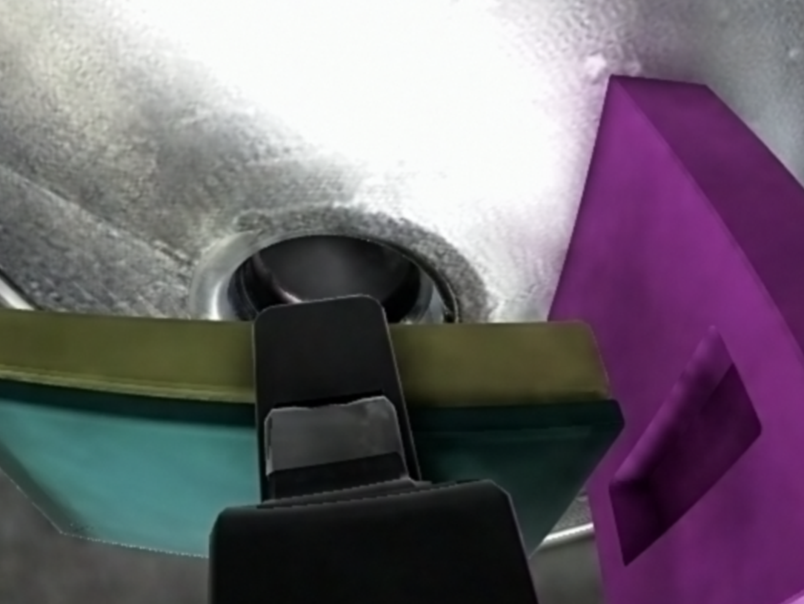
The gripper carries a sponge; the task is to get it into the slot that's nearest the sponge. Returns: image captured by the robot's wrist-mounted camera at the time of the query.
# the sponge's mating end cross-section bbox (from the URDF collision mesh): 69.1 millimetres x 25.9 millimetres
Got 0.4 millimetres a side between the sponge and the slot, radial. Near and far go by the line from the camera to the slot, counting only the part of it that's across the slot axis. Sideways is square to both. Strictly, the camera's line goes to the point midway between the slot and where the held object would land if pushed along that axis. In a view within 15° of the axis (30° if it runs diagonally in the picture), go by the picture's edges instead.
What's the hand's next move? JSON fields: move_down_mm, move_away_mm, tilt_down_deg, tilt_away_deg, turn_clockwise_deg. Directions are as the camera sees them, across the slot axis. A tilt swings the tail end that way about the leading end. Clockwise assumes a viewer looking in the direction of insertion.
{"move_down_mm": 4.0, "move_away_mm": -3.4, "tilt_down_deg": -1, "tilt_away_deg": 0, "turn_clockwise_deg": 0}
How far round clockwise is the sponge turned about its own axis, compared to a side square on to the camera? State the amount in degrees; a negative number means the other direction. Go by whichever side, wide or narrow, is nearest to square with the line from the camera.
-28
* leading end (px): (561, 459)
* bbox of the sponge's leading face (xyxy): [520, 314, 629, 564]
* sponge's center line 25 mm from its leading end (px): (450, 465)
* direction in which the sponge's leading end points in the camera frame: [1.00, 0.00, -0.07]
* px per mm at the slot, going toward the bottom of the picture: 4.3
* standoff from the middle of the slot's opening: 25.3 mm
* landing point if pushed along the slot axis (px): (660, 449)
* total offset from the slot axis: 5.2 mm
